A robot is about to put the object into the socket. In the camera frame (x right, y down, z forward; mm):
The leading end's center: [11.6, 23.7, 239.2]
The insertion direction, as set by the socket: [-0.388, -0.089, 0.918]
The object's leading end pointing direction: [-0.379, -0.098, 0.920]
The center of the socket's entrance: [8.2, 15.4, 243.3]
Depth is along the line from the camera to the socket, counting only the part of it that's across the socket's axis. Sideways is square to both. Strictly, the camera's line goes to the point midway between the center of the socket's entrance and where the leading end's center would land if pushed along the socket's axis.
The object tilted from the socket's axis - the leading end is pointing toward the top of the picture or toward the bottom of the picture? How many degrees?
up, 1 degree
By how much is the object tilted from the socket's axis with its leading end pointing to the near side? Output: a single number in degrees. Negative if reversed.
0
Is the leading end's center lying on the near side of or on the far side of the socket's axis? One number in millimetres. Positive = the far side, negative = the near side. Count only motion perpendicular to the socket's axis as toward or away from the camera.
4.3
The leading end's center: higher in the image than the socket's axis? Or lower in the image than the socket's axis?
lower
